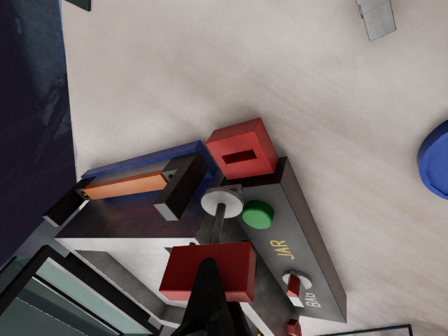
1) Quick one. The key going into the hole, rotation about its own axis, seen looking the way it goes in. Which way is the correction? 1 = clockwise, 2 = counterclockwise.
2

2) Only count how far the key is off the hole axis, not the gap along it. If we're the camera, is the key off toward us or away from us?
toward us

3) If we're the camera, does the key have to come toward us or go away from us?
away from us

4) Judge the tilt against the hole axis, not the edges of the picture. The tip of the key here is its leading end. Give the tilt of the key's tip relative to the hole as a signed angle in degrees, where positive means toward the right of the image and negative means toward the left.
-10.8°

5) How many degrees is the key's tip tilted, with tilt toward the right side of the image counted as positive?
-10.8°

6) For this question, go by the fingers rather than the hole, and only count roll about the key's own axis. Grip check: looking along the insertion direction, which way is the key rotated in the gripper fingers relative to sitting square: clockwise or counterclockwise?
Clockwise

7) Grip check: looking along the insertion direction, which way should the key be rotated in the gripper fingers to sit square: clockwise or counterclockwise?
Counterclockwise

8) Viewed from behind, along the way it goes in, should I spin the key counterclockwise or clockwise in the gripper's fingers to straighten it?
counterclockwise
